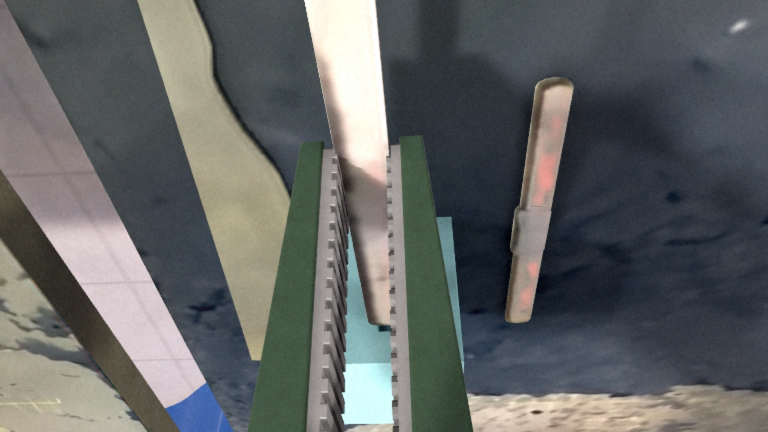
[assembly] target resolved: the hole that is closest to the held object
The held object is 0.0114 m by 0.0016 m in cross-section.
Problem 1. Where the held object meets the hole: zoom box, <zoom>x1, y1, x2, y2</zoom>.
<zoom>320, 220, 470, 370</zoom>
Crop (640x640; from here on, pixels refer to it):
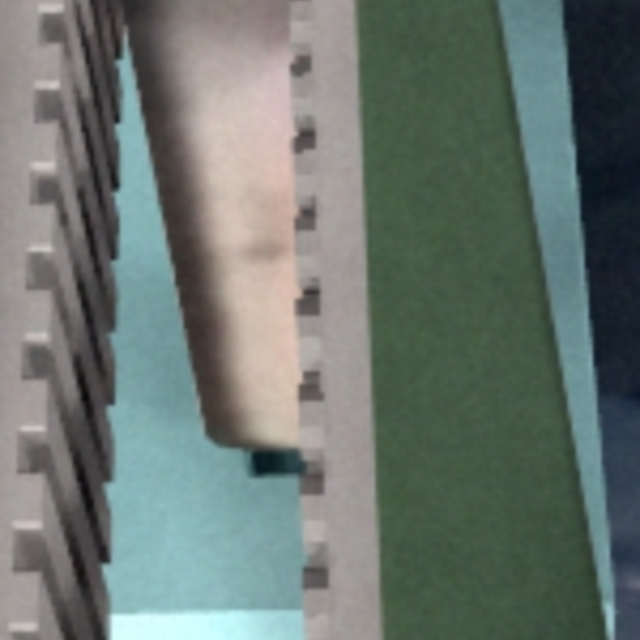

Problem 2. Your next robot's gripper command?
Swing the held object's tail end 8° away from the viewer, pivoting on its leading end. Roll it 3° clockwise, as seen from its tail end. Shift the held object 3.2 mm to the right and 0.5 mm toward the viewer. Then push it straight in.
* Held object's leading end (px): [284, 442]
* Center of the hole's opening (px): [329, 458]
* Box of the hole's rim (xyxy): [243, 439, 415, 476]
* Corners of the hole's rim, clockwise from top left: [244, 444], [414, 439], [415, 472], [243, 476]
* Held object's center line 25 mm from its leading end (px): [260, 272]
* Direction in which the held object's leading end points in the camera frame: [0.07, 0.59, 0.80]
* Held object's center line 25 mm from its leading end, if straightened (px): [262, 230]
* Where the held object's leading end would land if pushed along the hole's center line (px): [286, 456]
